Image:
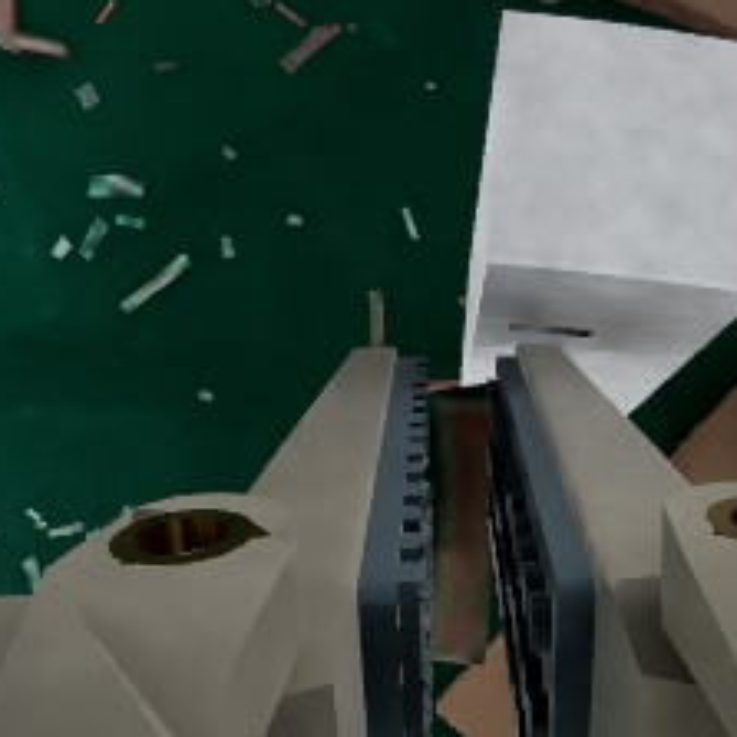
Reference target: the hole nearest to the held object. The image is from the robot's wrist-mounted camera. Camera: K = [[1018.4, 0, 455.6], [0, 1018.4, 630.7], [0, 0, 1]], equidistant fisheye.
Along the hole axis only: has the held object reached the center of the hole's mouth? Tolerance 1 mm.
No

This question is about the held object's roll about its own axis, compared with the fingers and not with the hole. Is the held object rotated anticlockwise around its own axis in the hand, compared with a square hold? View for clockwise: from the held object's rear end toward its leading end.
Yes

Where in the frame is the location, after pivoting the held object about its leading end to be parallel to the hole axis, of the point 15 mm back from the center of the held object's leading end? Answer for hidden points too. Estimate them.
[460, 522]

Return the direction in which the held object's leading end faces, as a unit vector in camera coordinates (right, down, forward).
[0.08, -1.00, -0.04]

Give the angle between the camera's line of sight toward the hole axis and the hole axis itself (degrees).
75

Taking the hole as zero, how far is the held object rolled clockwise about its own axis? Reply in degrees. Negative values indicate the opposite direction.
-16

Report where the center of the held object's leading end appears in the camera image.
[471, 381]

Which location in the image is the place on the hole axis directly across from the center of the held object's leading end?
[547, 382]

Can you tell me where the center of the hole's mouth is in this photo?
[551, 330]

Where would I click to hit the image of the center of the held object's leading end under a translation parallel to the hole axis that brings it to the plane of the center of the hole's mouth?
[474, 330]
